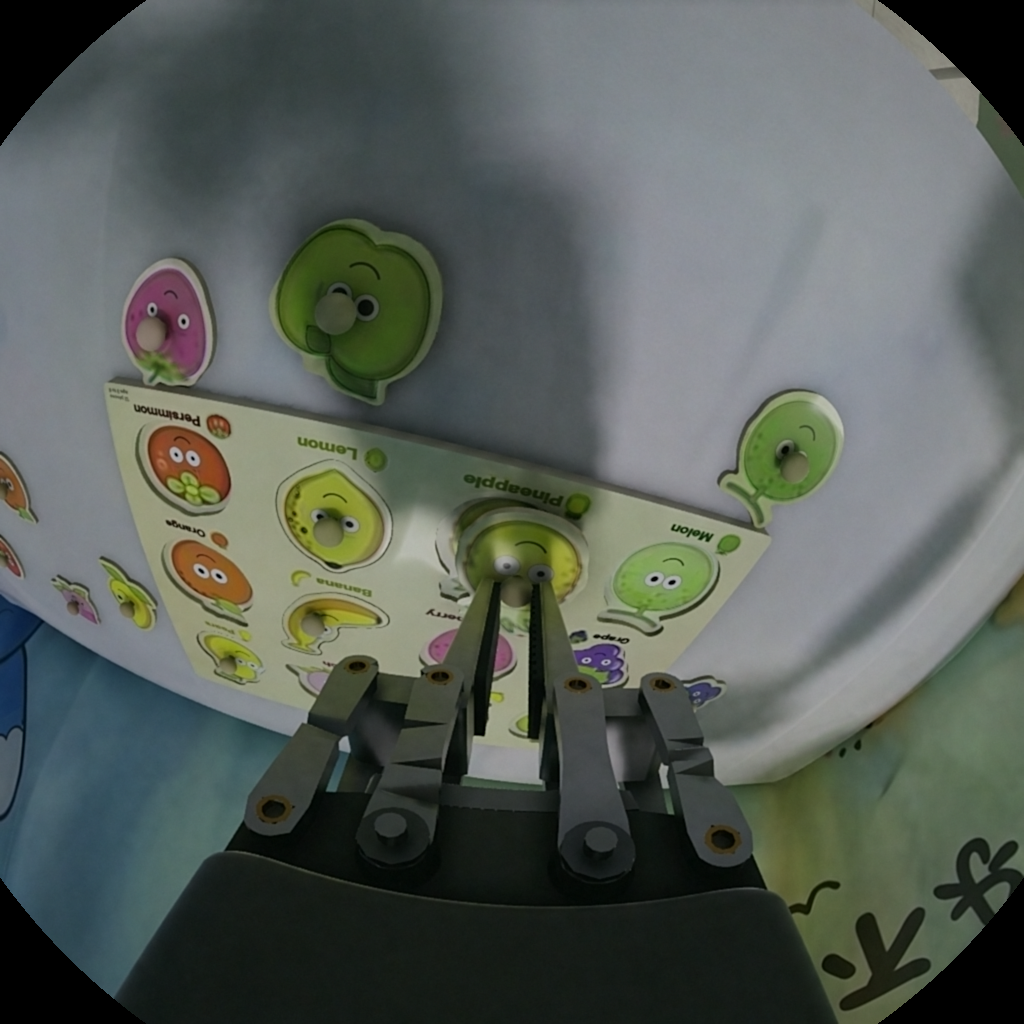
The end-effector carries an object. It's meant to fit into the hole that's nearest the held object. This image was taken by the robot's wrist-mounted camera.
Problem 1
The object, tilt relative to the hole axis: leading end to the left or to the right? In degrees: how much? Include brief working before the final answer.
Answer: Leading end at [518, 576]
10 mm back along its center line: [517, 594]
If it were straight, that would be at [518, 595]
The difference has a component of 1.7 px to the left
At about 2.73 px/mm, that's 1.7 / 2.73 = 0.6 mm
Its back end leans asin(0.6 / 10) = 3° that way, so its leading end points to the right
So: right, 3°
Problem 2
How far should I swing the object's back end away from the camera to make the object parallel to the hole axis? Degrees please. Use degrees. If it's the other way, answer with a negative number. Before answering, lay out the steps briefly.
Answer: Leading end at [518, 576]
10 mm back along its center line: [517, 594]
If it were straight, that would be at [518, 595]
The difference has a component of 0.8 px nearer to the camera
At about 1.84 px/mm, that's 0.8 / 1.84 = 0.4 mm
Its back end leans asin(0.4 / 10) = 2° that way, so its leading end points further from the camera
So: 2
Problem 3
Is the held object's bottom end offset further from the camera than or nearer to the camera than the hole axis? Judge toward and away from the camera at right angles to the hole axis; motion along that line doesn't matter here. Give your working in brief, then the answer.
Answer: Leading end at [518, 576], hole at [495, 563]
Gap along the axis ≈ 9.8 mm
Pushed straight in, it lands at [518, 559]
Its miss has a component of 3.9 px nearer to the camera
Scale that way ≈ 1.82 px/mm
Offset = 3.9 / 1.82 = 2.1 mm
So: nearer
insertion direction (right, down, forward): [0.00, -0.59, 0.81]
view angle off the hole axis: 43°
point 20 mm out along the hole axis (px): [493, 599]
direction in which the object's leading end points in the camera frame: [0.06, -0.55, 0.83]
